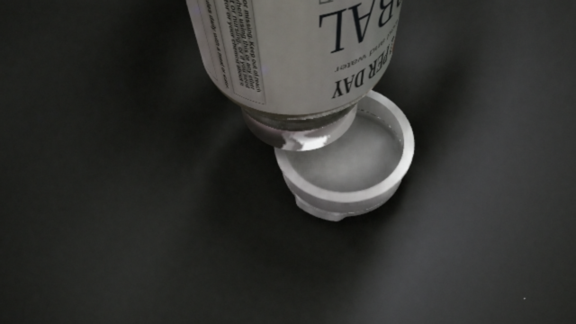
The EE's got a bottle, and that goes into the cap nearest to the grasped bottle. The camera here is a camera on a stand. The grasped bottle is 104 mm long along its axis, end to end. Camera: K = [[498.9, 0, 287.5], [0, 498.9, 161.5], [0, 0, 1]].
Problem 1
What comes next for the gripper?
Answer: Shift the bottle 13.1 mm right and 12.1 mm closer to the camera. Then guide it straight in.
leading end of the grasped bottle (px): [299, 102]
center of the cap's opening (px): [343, 139]
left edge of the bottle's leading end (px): [241, 103]
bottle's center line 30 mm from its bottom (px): [295, 28]
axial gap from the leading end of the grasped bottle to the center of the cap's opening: 2.4 mm
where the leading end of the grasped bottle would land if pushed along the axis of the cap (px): [299, 107]
